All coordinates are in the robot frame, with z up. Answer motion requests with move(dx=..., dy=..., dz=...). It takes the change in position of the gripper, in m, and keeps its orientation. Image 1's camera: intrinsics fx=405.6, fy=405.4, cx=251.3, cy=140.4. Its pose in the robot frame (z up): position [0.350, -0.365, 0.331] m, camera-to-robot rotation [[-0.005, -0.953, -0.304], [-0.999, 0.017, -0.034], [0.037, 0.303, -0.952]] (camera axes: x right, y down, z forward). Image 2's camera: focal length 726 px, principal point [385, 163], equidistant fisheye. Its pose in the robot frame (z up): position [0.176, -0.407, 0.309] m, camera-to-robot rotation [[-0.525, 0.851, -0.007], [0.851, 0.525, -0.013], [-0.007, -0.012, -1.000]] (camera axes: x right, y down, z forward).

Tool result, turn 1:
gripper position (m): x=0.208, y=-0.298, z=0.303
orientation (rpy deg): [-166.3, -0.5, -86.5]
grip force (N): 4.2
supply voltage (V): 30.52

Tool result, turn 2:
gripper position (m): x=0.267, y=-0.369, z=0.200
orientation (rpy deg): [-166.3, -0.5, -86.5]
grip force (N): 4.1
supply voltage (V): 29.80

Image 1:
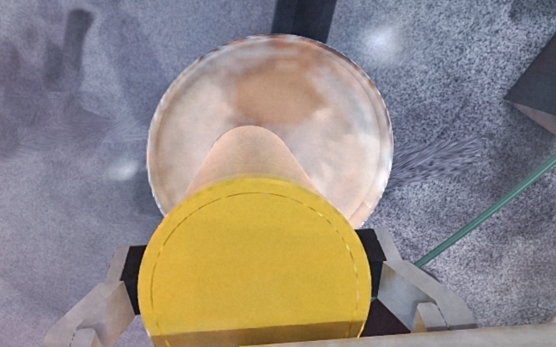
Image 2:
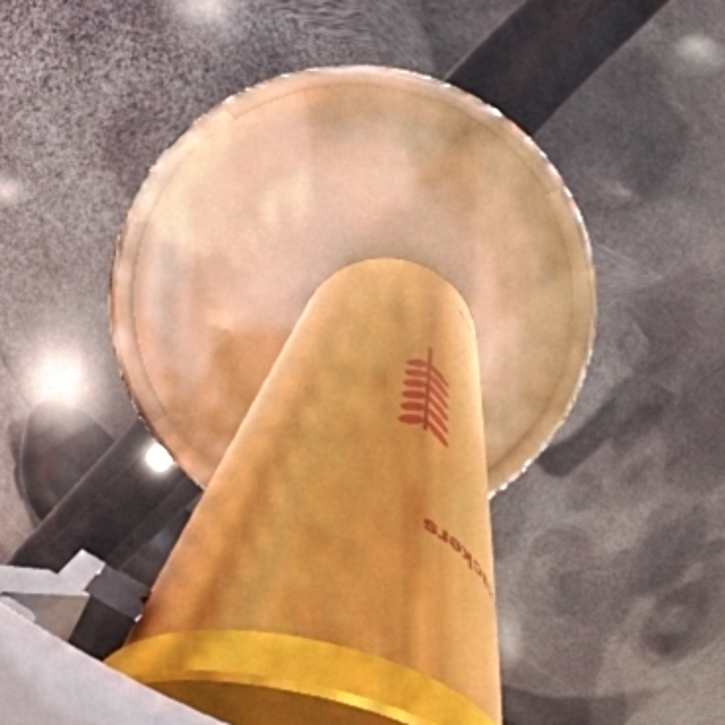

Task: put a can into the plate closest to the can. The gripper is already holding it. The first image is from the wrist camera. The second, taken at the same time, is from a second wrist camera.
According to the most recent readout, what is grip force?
4.1 N
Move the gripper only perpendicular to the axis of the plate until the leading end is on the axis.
move(dx=0.002, dy=-0.017, dz=0.000)
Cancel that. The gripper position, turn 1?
x=0.208, y=-0.298, z=0.303
